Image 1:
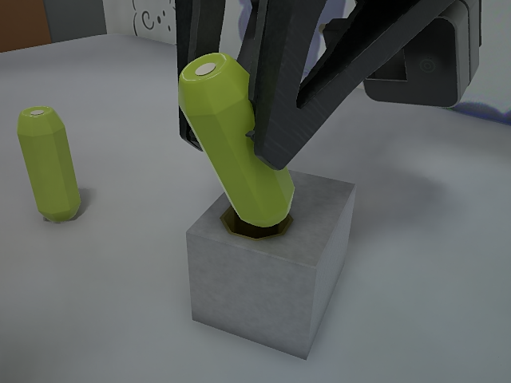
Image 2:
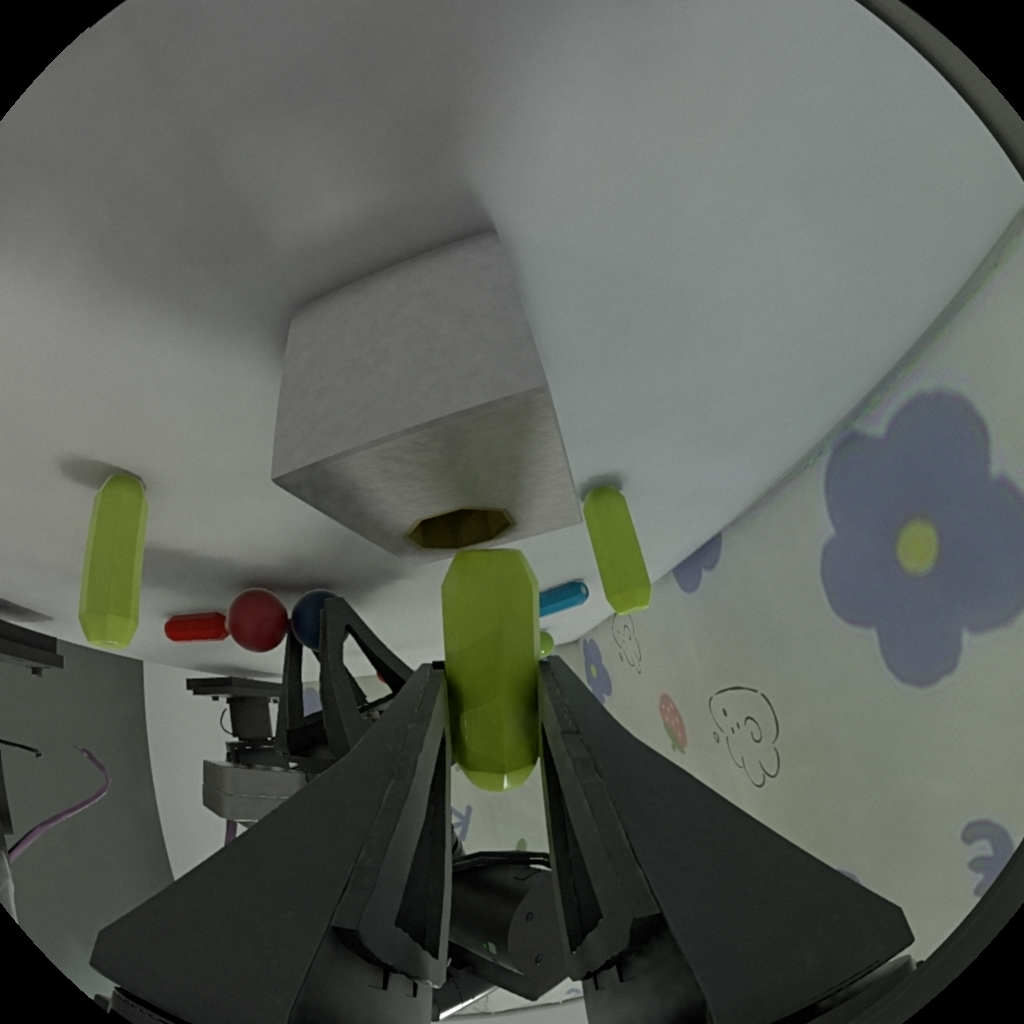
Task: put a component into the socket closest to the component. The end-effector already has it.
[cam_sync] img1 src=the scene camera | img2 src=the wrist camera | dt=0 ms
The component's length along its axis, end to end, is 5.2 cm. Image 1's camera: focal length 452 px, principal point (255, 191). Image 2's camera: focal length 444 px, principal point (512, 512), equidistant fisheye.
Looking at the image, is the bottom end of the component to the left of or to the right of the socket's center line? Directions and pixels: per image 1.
right

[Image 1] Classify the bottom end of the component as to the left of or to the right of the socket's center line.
right

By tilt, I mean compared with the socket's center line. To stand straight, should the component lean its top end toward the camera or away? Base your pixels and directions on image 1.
away

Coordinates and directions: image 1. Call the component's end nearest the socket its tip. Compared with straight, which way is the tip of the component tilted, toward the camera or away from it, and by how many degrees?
Away from the camera, 13.4°

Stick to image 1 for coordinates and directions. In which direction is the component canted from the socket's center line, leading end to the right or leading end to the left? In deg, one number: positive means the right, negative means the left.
19.2

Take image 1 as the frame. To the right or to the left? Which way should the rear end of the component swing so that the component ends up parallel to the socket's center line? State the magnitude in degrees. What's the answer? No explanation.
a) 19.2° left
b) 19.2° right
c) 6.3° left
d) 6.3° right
b

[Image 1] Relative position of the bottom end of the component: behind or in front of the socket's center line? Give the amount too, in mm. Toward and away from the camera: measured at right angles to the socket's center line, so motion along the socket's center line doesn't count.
3.3 mm in front

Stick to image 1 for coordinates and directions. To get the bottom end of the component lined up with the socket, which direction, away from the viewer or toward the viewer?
away
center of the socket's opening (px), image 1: (256, 218)
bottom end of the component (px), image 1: (269, 211)
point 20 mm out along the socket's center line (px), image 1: (258, 163)
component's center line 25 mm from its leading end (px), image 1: (242, 152)
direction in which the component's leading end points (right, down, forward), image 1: [0.32, 0.69, 0.65]
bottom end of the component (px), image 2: (489, 550)
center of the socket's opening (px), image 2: (459, 530)
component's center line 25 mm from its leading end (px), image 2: (493, 668)
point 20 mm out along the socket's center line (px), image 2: (476, 626)
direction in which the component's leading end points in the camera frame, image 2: [-0.03, -1.00, 0.03]
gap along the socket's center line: 5.1 mm
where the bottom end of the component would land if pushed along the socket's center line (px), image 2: (484, 527)
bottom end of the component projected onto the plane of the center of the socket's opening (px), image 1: (269, 224)

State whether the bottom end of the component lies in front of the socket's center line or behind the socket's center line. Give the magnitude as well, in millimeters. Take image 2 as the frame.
0.3 mm behind
